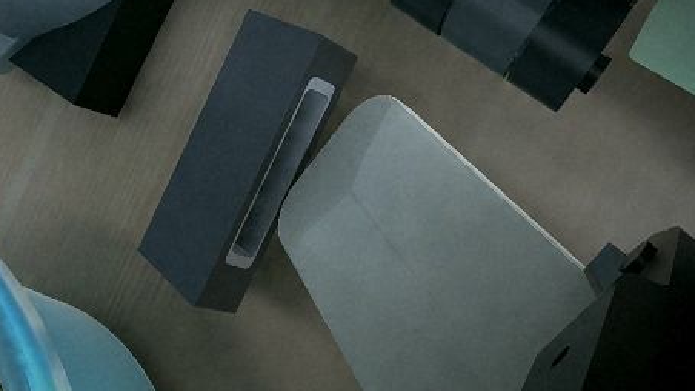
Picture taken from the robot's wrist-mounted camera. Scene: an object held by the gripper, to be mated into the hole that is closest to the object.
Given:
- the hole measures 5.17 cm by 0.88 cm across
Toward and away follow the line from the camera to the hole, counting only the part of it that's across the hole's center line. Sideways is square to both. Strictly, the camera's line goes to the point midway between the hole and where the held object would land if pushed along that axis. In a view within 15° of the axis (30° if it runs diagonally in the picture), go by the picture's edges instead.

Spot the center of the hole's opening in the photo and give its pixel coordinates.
[279, 174]
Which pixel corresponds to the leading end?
[327, 155]
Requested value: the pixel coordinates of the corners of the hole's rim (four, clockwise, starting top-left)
[308, 86], [329, 97], [252, 258], [230, 252]
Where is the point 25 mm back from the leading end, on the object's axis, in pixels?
[361, 200]
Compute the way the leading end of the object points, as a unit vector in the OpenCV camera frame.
[-0.33, -0.48, 0.81]
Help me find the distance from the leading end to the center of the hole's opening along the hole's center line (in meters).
0.0076
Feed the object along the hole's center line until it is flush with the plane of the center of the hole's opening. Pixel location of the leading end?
[311, 147]
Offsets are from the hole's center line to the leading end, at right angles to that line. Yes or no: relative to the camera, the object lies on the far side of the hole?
Yes
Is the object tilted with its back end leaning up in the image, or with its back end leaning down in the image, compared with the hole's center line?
down
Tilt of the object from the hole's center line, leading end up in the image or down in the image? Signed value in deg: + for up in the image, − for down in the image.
+14
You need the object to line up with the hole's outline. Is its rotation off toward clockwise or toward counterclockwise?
It's off toward clockwise.
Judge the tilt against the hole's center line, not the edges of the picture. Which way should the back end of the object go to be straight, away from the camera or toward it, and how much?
Away from the camera, 10 degrees.
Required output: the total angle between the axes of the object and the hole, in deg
17
